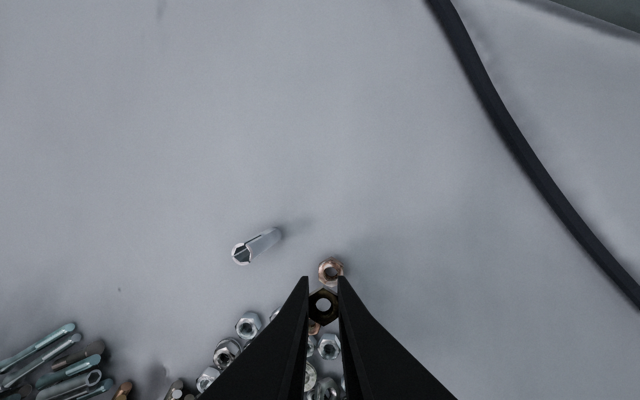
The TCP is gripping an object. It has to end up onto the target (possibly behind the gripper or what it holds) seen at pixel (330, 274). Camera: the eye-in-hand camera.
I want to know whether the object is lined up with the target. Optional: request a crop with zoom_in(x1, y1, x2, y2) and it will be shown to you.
zoom_in(270, 240, 380, 350)
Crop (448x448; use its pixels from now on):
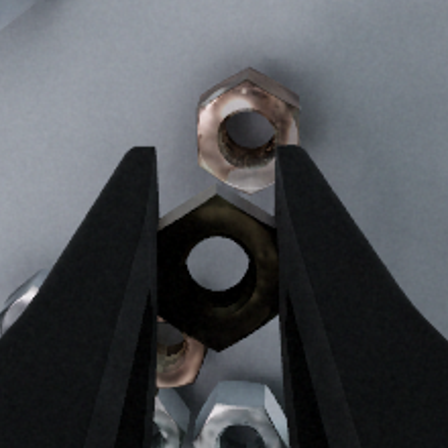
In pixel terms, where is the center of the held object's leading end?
[217, 255]
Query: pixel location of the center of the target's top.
[248, 139]
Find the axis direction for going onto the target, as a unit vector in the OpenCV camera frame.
[0.11, -0.04, 0.99]
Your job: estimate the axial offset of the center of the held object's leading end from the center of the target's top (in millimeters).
28
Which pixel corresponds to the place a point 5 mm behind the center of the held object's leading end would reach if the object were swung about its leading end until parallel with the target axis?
[213, 277]
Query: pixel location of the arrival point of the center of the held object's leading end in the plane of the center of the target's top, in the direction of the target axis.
[234, 162]
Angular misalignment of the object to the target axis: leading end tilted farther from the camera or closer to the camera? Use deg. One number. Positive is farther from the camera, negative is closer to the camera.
13
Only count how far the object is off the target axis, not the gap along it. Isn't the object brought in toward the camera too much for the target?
No
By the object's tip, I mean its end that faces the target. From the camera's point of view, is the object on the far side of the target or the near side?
The far side
